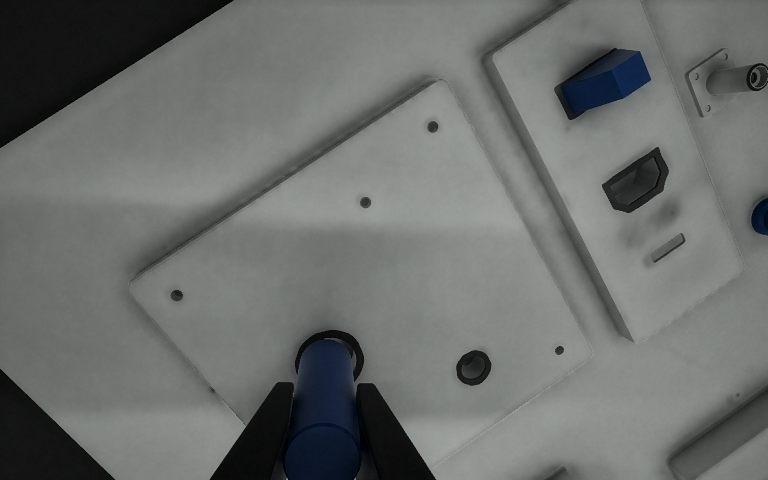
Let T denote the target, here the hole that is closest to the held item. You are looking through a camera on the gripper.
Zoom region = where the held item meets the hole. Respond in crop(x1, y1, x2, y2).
crop(240, 260, 450, 470)
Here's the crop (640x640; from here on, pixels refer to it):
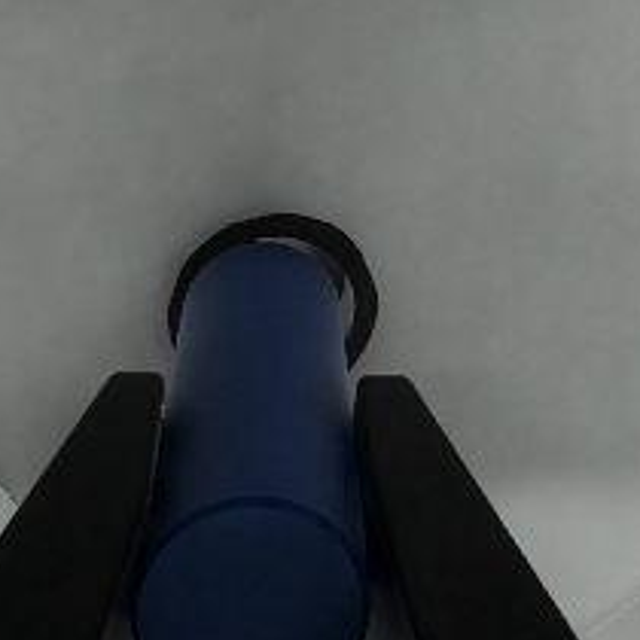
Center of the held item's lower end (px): x=262, y=315
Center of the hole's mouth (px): x=273, y=313
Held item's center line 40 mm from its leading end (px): x=255, y=533
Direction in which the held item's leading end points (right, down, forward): [-0.11, -0.13, 0.98]
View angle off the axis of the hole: 27 deg
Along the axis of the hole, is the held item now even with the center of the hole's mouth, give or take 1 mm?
No
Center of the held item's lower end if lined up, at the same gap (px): x=276, y=331
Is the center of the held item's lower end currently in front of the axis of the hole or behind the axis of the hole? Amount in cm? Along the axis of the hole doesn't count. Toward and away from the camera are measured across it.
In front, 0.20 cm
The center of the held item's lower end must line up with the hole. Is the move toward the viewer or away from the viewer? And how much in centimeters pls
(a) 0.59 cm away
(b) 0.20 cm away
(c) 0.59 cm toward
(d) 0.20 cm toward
b
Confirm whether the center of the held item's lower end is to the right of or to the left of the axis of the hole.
Left
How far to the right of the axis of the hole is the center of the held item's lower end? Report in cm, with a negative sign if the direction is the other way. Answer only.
-0.12
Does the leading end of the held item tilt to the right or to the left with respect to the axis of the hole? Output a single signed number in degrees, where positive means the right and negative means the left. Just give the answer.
4
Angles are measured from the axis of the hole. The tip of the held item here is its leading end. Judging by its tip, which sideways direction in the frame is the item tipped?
Right
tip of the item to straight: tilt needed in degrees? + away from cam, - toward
-5°
